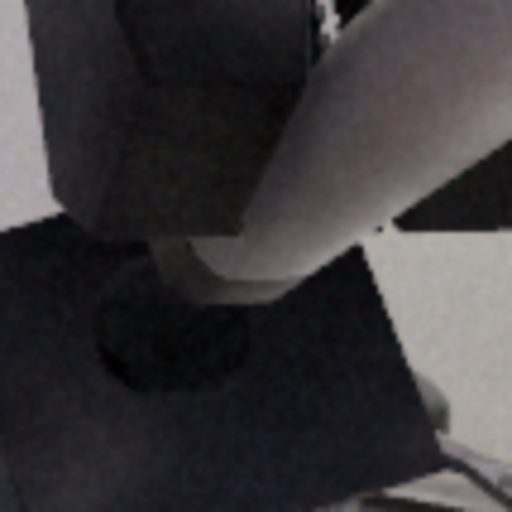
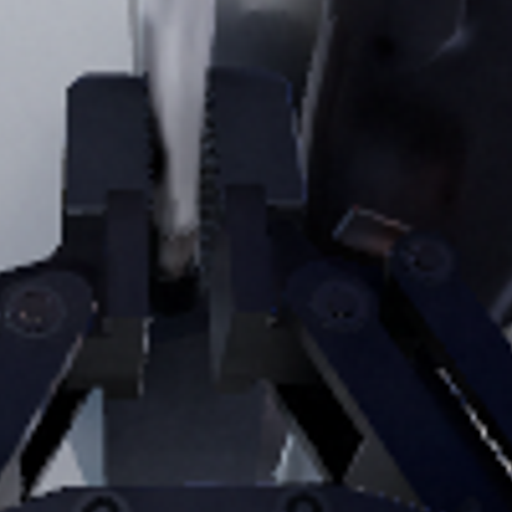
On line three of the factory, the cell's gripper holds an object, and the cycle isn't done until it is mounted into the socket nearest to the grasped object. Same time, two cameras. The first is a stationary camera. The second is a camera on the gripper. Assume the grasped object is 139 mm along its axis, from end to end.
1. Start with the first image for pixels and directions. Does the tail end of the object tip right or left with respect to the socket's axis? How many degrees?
Left, 0.4 degrees
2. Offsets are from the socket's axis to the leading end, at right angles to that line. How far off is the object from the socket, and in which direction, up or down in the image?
3 mm up
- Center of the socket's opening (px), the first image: (171, 326)
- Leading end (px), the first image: (218, 246)
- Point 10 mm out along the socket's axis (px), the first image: (219, 291)
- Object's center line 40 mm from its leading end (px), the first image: (502, 22)
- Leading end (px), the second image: (166, 264)
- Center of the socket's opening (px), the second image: (169, 291)
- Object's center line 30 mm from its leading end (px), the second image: (174, 59)
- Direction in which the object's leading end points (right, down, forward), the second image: [-0.02, 0.79, 0.61]
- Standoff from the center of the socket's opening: 0.008 m
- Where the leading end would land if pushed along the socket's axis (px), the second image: (164, 307)
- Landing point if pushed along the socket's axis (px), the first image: (182, 275)
